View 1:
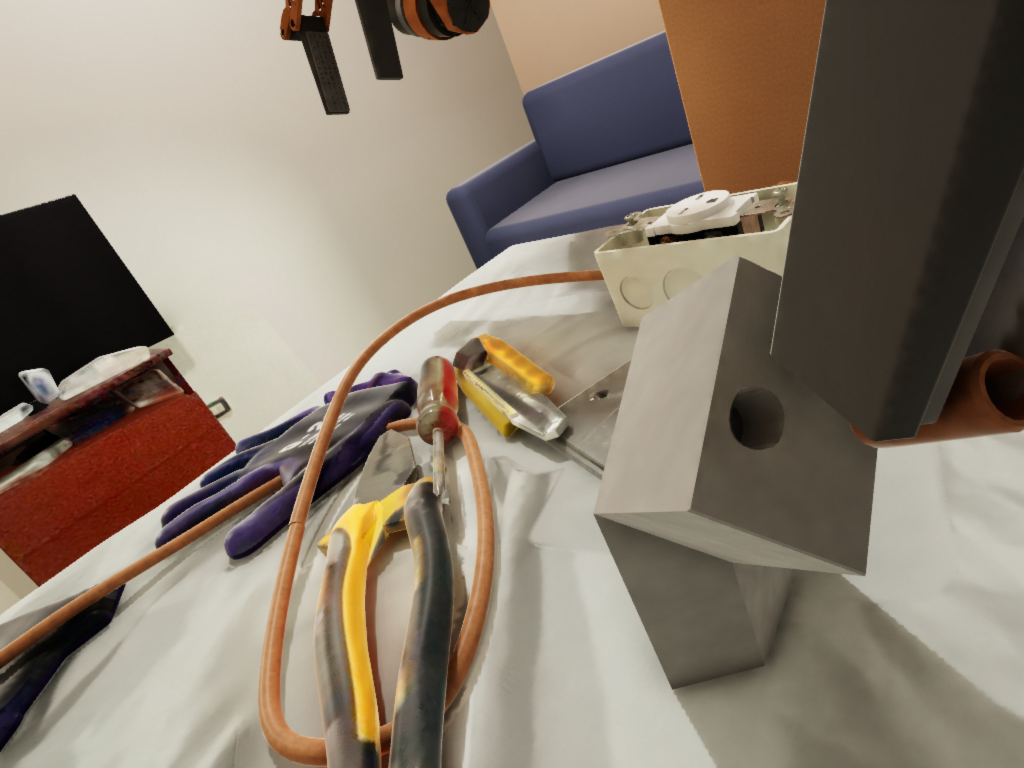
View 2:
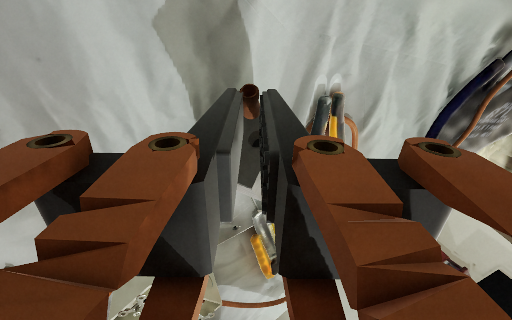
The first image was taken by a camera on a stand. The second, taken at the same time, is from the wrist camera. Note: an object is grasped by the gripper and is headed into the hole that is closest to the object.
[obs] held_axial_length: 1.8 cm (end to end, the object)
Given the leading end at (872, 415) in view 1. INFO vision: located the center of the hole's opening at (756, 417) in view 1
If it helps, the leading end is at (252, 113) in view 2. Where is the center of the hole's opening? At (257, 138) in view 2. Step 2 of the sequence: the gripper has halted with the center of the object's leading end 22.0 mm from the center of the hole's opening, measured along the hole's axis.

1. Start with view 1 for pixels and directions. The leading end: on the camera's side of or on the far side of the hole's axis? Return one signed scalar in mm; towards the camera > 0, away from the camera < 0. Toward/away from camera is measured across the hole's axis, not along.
+1.5
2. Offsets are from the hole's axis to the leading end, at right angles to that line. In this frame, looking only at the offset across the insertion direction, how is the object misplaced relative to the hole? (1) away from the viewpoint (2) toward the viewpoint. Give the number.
2
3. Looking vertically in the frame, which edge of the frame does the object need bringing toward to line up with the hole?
The top edge
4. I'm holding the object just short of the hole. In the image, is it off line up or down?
down
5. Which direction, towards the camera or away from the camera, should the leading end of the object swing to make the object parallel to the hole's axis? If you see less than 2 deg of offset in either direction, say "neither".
Towards
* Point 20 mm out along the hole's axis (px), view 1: (859, 392)
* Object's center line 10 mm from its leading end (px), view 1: (942, 401)
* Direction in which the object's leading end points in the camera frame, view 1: [-0.17, 0.21, 0.96]
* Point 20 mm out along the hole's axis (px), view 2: (250, 121)
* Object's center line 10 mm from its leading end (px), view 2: (250, 101)
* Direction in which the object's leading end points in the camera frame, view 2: [0.06, 0.36, 0.93]
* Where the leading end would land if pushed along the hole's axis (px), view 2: (259, 133)
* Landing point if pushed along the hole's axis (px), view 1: (755, 438)
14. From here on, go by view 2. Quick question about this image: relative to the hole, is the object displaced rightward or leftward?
It's displaced rightward.
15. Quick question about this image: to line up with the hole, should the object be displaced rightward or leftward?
It should be displaced leftward.
